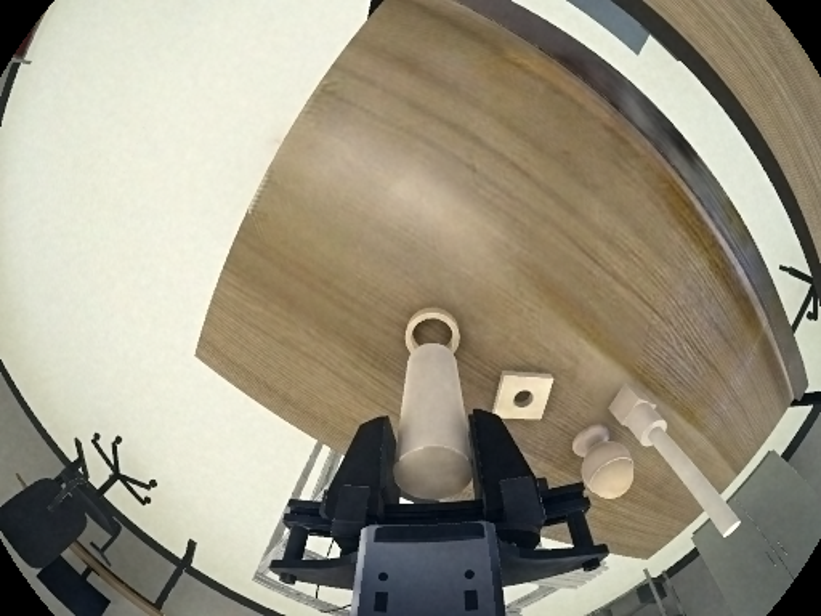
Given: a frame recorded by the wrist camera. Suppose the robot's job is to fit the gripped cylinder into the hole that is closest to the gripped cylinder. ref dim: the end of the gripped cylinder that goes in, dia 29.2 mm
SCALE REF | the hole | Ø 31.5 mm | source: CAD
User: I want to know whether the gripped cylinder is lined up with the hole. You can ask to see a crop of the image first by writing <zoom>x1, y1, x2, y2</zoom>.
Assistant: <zoom>290, 290, 580, 580</zoom>
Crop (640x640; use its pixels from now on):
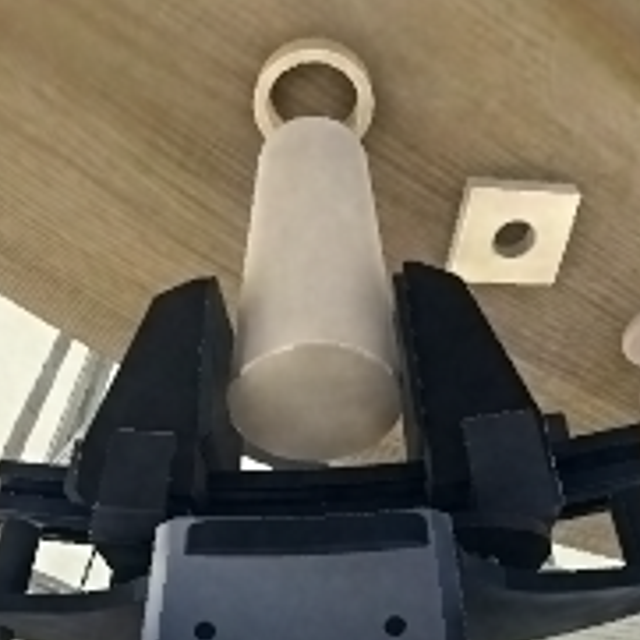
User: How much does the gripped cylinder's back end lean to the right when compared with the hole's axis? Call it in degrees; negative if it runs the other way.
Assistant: 1.0
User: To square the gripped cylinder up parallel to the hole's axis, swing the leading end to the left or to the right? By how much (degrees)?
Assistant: Right, 1.0°
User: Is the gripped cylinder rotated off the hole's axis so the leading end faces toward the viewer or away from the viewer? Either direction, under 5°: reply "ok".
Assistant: ok
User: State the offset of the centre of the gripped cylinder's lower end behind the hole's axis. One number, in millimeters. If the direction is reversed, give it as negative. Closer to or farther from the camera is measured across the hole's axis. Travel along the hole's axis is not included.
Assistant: -4.0
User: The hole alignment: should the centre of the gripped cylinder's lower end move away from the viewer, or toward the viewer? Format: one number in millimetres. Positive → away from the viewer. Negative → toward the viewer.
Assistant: 4.0
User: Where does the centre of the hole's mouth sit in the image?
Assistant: (313, 107)
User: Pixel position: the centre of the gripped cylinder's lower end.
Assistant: (312, 165)
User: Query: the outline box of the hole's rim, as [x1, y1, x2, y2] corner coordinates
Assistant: [265, 61, 361, 150]
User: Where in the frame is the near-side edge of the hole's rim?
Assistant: (313, 61)
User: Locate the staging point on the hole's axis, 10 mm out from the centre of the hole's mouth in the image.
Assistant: (313, 118)
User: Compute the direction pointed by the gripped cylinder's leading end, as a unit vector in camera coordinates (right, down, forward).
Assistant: [0.05, -0.28, 0.96]
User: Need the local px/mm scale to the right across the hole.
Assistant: 2.9
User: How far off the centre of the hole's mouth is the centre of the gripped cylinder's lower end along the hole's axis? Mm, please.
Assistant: Hard to tell from this far: roughly 49 to 74 mm. A closer look would help.
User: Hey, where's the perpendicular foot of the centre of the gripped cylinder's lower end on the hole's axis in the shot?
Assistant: (312, 178)
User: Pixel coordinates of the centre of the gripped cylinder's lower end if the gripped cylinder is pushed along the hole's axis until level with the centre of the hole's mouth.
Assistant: (313, 96)
